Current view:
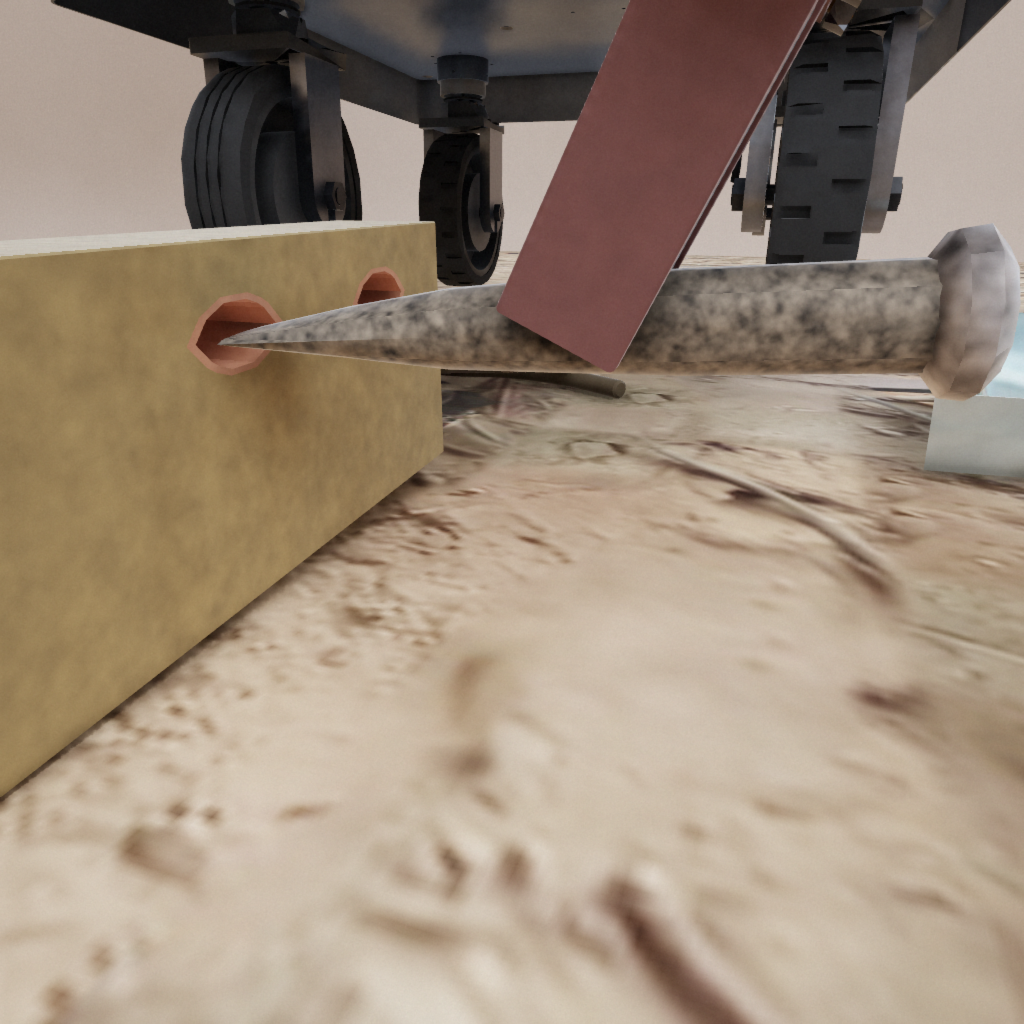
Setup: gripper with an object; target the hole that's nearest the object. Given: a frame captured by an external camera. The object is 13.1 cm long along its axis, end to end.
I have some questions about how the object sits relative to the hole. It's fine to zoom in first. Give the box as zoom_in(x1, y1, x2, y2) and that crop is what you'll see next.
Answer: zoom_in(100, 80, 670, 650)
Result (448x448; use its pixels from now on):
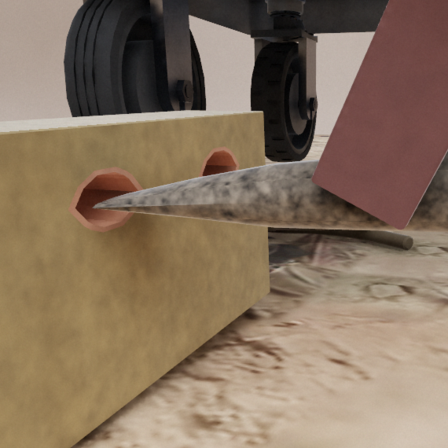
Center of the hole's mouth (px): [109, 199]
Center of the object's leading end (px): [119, 199]
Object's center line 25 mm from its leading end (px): [211, 197]
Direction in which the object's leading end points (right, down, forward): [-0.97, -0.03, 0.25]
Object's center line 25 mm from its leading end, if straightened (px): [209, 204]
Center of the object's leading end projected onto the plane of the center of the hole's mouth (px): [108, 199]

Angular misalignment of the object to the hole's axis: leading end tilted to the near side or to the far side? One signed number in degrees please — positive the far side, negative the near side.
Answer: -3

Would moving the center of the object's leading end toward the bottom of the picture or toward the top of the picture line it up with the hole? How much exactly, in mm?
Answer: 0 mm

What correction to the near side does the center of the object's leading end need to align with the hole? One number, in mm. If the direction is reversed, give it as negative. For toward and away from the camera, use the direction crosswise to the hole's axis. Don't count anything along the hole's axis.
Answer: 0

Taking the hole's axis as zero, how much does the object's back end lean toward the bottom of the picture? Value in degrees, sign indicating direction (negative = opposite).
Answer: -4

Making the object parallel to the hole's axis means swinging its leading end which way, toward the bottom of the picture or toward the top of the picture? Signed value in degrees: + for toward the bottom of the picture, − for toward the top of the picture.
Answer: -4
